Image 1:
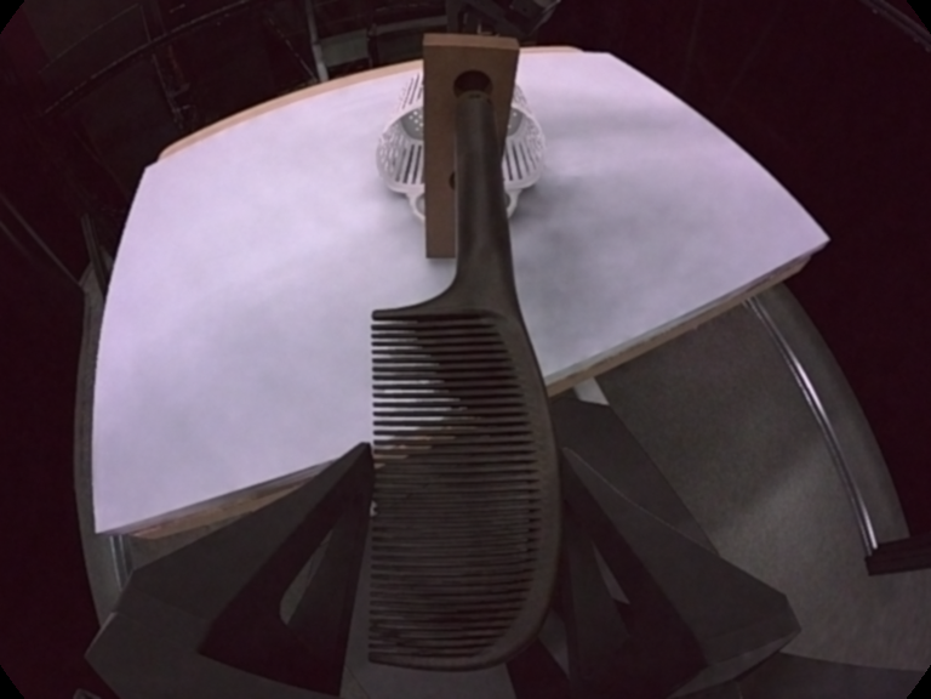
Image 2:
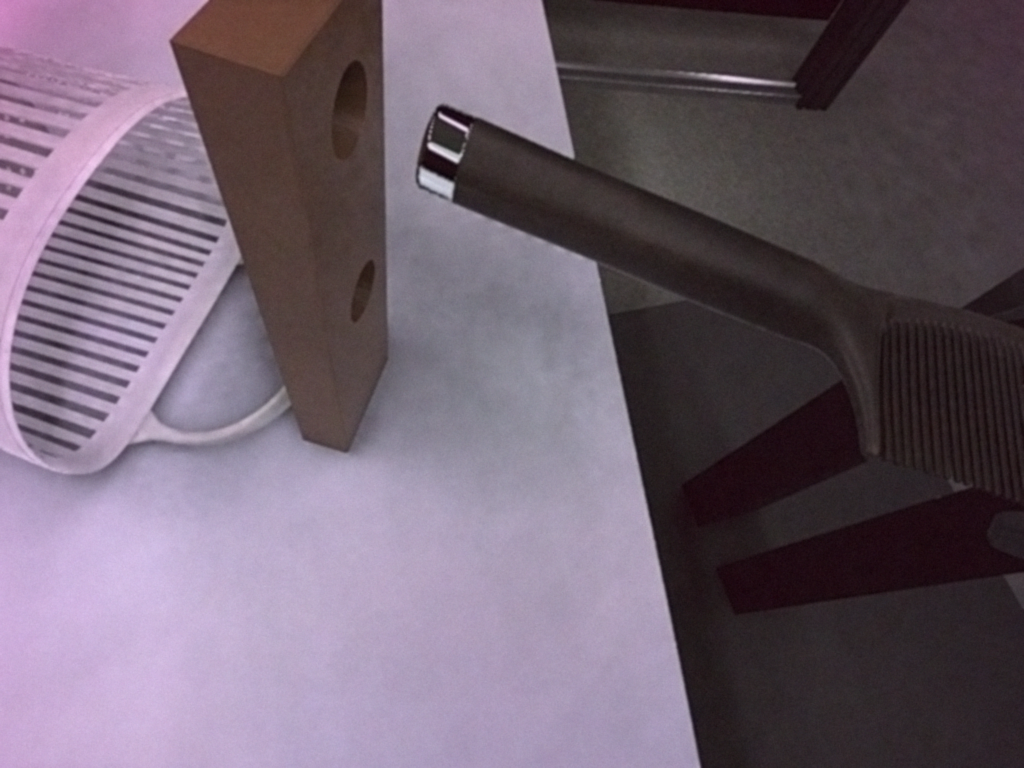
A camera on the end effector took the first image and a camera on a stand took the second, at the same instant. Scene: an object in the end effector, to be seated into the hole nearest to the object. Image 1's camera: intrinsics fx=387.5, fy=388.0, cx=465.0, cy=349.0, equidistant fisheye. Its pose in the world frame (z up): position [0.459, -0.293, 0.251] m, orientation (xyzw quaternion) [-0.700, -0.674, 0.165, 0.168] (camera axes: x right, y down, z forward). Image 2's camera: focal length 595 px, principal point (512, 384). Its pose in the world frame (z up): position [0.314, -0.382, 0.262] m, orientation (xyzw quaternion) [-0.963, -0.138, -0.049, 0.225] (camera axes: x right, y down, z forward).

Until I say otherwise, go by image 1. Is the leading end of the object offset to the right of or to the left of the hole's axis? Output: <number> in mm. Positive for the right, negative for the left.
-0.4

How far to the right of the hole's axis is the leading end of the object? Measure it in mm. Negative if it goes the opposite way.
-0.4

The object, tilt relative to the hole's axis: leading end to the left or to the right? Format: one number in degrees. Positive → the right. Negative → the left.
1

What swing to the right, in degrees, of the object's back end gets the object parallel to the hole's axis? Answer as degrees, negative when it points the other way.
1

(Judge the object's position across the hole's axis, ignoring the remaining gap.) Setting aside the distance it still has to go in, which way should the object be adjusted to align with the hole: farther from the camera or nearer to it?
Nearer

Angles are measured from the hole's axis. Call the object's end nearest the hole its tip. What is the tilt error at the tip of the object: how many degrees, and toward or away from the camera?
4° toward the camera

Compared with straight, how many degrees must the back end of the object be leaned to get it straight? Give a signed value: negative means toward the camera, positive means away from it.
-4°
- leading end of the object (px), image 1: (474, 105)
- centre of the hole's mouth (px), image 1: (473, 87)
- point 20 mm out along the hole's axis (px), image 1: (474, 104)
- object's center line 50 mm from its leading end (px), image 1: (479, 171)
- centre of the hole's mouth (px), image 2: (350, 111)
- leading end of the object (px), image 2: (426, 145)
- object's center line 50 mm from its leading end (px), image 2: (635, 225)
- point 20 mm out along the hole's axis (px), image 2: (439, 140)
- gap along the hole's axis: 17.3 mm
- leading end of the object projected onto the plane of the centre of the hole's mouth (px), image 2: (350, 121)
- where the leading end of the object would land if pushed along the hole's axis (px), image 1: (472, 91)
